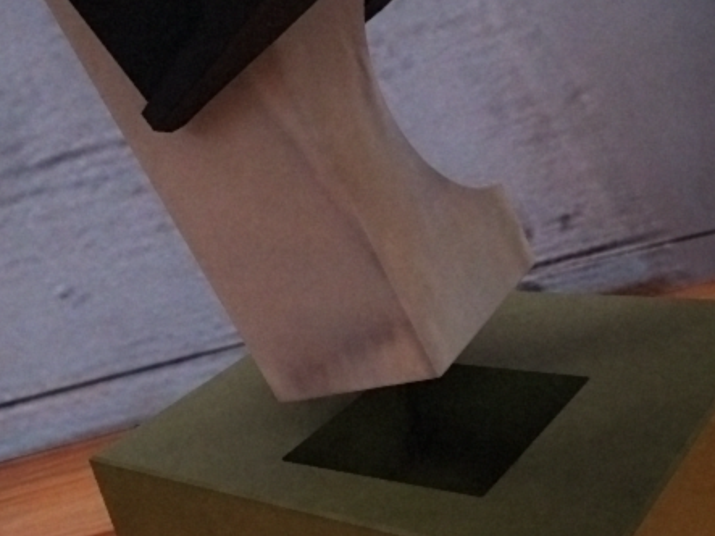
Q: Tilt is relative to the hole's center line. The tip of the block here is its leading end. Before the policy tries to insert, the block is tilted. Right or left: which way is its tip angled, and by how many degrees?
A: Right, 16 degrees
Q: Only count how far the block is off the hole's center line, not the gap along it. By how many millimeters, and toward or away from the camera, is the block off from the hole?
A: 7.5 mm away from the camera.
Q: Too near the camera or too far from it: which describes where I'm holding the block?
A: Too far from it.
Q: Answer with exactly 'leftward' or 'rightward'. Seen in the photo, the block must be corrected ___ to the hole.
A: rightward
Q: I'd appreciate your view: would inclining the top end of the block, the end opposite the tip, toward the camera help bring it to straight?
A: Yes
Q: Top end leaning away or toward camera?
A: away
